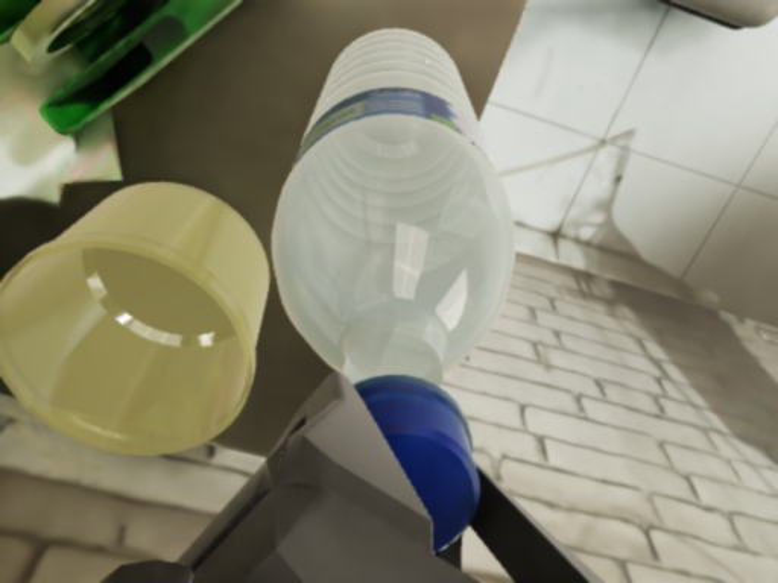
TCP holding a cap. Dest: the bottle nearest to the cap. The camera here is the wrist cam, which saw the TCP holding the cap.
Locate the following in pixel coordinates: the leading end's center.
(392,444)
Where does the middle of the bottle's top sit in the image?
(393,373)
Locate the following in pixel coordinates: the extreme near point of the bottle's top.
(393,331)
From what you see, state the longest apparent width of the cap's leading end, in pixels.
156
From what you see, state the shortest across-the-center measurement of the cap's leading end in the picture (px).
133
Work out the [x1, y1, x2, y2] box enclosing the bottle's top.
[342, 332, 442, 412]
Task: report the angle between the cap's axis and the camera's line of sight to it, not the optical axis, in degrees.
33
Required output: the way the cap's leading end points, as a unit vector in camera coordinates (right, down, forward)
[-0.05, -0.33, 0.94]
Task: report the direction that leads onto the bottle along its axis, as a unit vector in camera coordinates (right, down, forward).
[0.01, -0.50, 0.87]
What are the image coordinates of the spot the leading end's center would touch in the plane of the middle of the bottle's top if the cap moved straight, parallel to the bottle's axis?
(392,374)
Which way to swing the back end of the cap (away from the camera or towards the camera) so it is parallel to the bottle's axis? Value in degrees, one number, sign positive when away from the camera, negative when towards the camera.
10
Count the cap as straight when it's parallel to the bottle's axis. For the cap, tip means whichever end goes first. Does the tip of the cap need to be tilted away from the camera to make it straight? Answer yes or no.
no
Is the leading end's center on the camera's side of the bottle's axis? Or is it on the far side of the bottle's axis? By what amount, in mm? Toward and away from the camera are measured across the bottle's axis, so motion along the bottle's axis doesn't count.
0 mm
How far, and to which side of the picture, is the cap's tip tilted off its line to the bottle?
3° to the left
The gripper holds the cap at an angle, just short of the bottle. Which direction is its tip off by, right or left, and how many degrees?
Left, 3 degrees
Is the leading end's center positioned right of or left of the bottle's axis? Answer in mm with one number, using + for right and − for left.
0
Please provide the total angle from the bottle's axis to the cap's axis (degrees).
11
